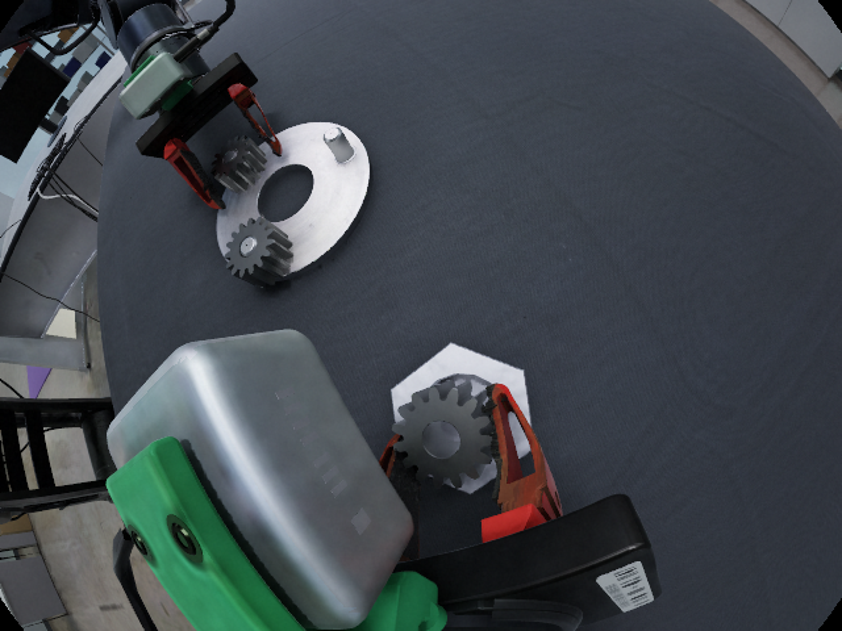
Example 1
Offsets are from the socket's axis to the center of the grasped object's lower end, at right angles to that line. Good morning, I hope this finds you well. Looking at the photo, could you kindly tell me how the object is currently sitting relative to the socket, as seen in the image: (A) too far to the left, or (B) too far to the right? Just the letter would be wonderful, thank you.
A

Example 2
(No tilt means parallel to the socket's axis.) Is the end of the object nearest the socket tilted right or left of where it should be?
right

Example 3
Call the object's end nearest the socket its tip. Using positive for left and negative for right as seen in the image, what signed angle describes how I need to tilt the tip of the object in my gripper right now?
9°

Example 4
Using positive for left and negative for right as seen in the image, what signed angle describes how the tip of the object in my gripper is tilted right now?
-9°

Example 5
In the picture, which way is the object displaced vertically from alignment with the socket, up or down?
Down

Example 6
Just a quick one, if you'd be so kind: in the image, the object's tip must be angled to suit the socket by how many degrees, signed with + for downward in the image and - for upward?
+7°
